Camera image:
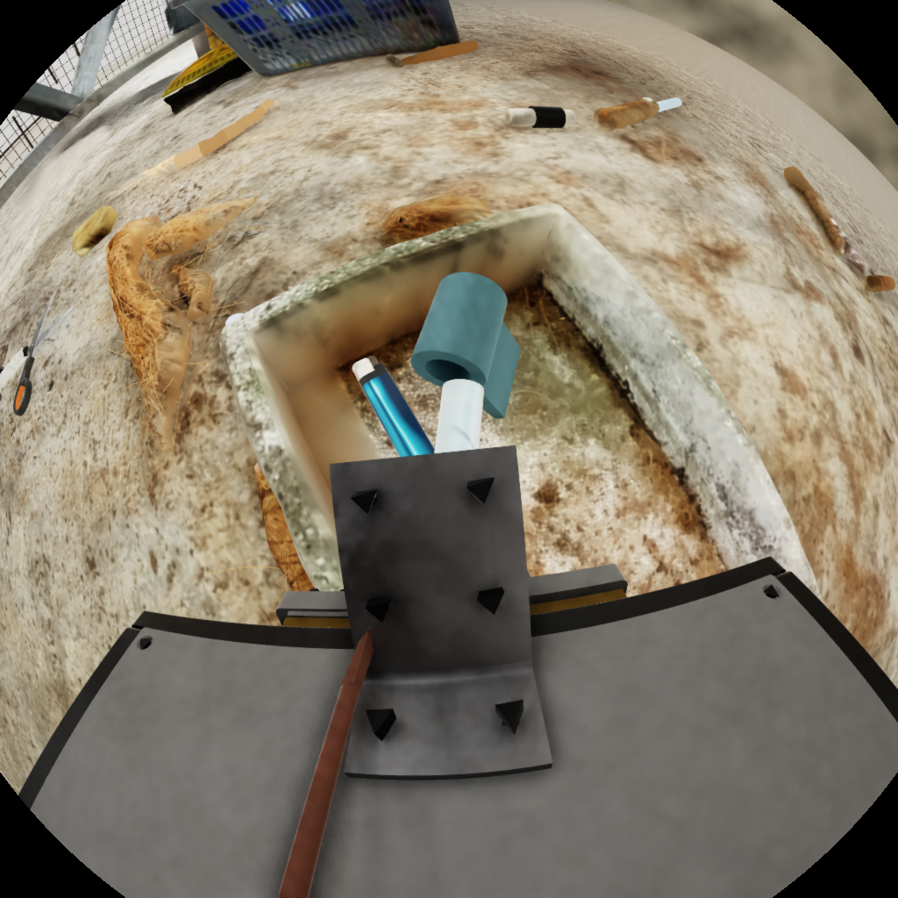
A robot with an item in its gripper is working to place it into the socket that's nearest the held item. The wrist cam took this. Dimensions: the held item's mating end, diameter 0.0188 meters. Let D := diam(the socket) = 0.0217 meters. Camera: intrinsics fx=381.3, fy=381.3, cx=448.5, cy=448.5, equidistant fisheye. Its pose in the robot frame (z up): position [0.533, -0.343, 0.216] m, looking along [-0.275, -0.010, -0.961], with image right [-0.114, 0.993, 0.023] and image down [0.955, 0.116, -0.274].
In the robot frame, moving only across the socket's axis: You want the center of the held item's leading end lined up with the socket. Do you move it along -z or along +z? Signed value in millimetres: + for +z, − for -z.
3.2

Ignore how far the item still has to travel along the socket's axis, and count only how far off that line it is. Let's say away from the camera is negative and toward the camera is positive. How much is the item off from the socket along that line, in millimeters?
-2.4 mm
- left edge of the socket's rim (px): (424, 365)

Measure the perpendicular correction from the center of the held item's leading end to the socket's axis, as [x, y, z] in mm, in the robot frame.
[-1.4, -8.5, 3.2]
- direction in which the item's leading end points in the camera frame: [0.11, -0.96, 0.26]
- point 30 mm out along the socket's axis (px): (428, 432)

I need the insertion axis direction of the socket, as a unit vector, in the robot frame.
[-0.99, 0.16, 0.00]
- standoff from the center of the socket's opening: 4.0 mm
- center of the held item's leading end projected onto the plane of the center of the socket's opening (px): (465, 380)
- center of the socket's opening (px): (447, 372)
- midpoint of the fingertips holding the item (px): (449, 497)
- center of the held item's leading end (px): (463, 387)
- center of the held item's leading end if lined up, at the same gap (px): (445, 379)
